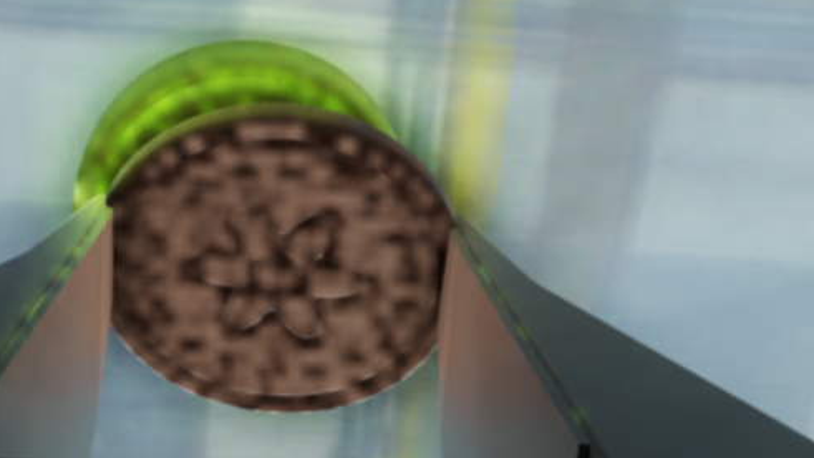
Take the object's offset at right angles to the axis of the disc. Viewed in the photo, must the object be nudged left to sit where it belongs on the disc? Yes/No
Yes

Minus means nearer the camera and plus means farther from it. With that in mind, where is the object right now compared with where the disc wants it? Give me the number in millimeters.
+3 mm

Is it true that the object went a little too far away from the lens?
Yes
